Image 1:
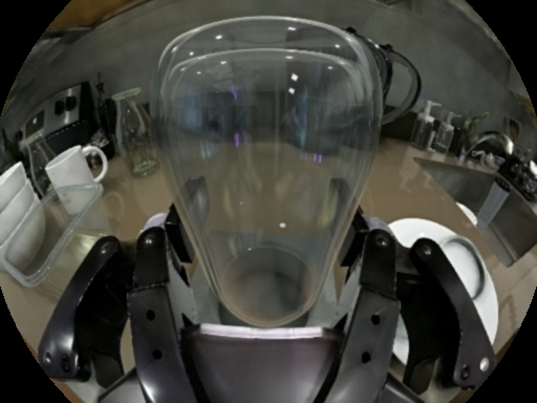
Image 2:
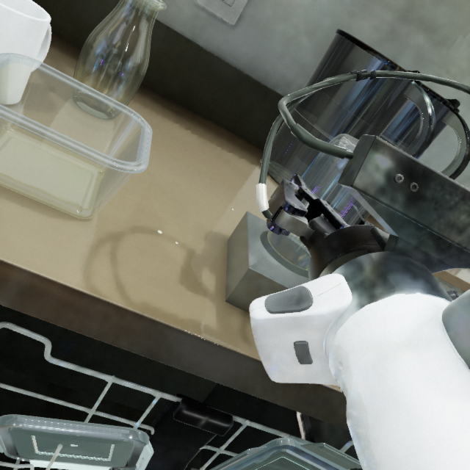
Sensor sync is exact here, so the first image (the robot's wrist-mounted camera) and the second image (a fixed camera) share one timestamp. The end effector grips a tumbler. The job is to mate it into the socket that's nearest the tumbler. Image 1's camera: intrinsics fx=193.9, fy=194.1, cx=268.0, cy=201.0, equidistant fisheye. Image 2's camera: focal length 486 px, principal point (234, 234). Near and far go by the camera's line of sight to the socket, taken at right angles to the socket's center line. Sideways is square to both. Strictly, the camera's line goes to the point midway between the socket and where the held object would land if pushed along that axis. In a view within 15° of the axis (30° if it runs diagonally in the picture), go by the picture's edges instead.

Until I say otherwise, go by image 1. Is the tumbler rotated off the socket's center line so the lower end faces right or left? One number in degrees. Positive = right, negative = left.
0.7
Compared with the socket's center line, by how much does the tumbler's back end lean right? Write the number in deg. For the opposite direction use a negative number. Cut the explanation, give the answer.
-0.7
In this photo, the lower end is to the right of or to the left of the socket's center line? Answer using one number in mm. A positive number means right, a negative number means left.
3.1
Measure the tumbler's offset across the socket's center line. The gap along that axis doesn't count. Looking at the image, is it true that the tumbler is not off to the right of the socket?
No
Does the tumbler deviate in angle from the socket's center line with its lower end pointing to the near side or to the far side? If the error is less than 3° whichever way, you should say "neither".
neither
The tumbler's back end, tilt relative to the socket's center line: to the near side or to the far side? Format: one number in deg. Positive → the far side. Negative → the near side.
-0.3
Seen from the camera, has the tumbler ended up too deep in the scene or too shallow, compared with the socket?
Too deep
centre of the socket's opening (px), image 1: (263, 289)
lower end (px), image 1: (267, 282)
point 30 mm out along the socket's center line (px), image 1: (262, 265)
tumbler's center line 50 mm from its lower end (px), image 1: (267, 231)
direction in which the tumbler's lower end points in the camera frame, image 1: [0.00, 0.78, 0.63]
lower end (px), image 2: (292, 250)
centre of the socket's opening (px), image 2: (289, 253)
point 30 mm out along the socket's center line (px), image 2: (306, 231)
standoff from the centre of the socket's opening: 2.3 mm
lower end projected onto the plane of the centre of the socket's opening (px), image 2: (291, 252)
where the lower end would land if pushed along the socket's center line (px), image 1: (267, 283)
